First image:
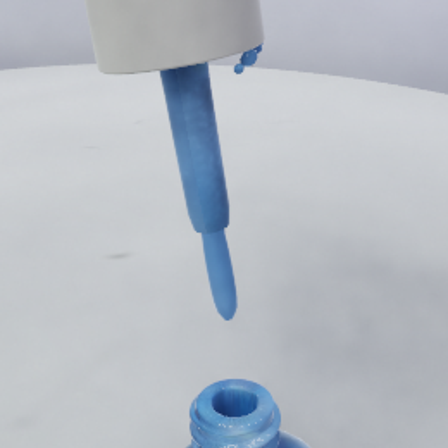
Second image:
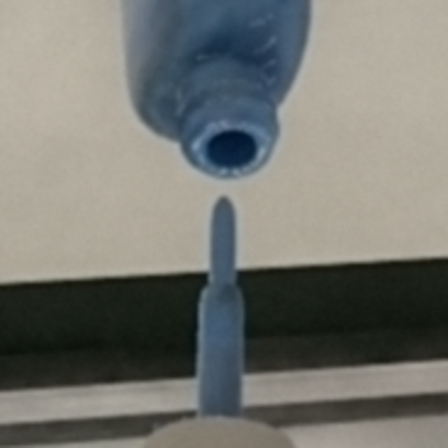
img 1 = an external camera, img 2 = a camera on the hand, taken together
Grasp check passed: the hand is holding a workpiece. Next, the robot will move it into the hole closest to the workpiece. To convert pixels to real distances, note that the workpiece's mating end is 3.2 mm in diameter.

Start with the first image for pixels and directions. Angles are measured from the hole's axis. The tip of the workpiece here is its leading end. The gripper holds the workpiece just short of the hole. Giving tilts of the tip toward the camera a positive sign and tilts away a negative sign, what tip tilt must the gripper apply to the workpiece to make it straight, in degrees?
+4°
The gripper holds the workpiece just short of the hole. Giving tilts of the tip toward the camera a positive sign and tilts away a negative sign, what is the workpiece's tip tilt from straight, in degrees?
-4°
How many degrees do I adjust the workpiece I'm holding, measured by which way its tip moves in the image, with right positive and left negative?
-8°
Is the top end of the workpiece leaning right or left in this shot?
Left.
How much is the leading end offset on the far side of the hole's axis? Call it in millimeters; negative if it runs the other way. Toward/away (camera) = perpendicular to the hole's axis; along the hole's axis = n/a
+3.2
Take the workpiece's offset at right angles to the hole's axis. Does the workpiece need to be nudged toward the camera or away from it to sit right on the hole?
Toward it
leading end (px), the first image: (228, 317)
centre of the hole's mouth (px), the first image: (234, 401)
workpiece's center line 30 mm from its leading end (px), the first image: (187, 90)
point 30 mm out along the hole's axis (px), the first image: (235, 188)
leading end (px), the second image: (223, 199)
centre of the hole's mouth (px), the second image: (231, 149)
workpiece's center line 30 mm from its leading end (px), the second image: (219, 420)
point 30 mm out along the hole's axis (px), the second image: (256, 332)
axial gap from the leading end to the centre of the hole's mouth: 11.4 mm
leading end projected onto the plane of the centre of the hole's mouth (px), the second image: (215, 134)
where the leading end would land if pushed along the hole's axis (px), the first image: (229, 386)
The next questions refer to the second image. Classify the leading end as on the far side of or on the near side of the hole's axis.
near side
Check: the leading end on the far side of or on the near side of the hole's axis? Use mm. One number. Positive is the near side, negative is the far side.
+2.8
